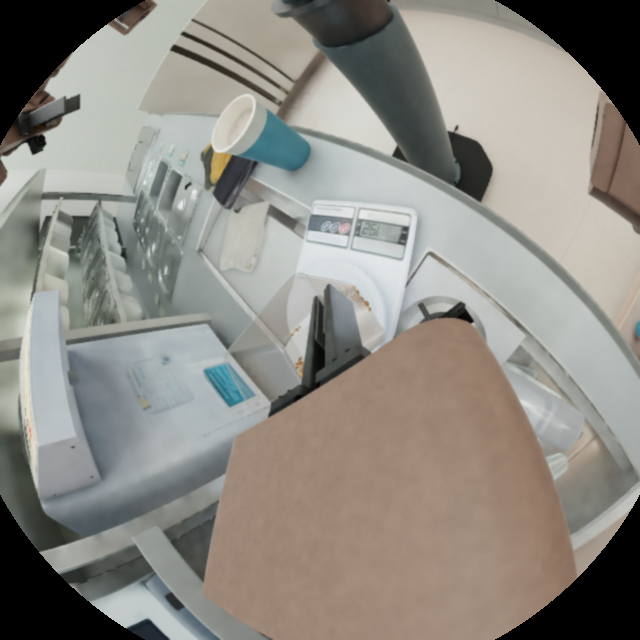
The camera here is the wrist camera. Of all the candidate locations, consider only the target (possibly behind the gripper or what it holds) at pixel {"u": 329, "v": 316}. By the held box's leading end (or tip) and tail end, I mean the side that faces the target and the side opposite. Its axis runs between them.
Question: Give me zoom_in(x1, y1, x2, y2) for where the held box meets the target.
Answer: zoom_in(210, 200, 490, 480)
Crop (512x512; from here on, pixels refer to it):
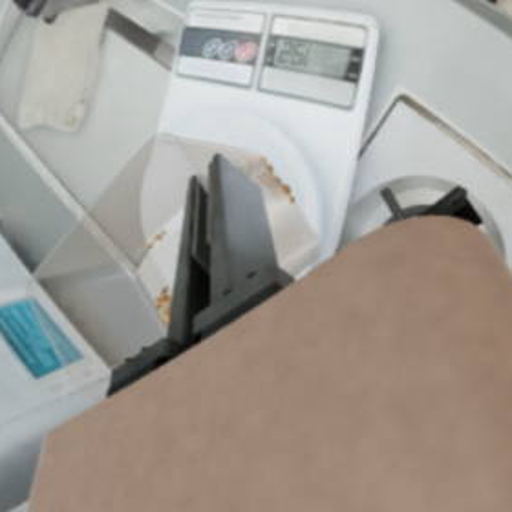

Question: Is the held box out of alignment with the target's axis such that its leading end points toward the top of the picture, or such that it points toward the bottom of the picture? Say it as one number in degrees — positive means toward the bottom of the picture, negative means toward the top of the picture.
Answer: -1

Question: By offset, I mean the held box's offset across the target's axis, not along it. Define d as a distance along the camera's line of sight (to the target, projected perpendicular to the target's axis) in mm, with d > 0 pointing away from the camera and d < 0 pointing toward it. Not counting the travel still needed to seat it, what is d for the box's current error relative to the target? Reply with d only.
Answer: -10.7

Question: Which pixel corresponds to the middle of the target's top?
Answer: [218, 213]

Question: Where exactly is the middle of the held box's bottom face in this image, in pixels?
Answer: [212, 258]

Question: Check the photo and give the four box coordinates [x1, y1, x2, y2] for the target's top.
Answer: [139, 108, 317, 315]

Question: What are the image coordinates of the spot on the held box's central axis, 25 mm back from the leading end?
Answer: [188, 267]

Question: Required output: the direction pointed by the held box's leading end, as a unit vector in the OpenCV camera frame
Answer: [0.55, -0.12, 0.83]

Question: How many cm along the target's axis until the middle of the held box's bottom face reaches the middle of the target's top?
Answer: 3.60 cm

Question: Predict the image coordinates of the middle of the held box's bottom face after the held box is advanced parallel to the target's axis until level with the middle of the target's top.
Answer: [241, 248]

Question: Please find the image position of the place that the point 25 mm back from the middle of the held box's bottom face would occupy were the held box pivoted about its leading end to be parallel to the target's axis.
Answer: [187, 266]
